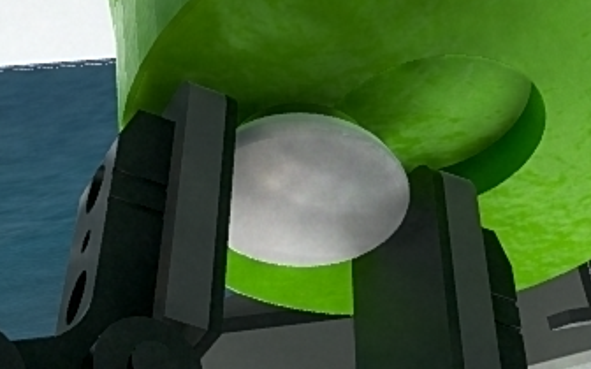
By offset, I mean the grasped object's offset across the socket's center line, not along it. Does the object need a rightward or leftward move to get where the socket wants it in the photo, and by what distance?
Rightward, 18 mm
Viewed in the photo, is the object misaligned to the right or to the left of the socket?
Left
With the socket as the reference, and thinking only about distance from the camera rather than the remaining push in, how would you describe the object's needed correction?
Further from the camera
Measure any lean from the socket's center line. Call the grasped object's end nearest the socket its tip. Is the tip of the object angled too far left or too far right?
Too far right
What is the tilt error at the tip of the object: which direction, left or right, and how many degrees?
Right, 8°
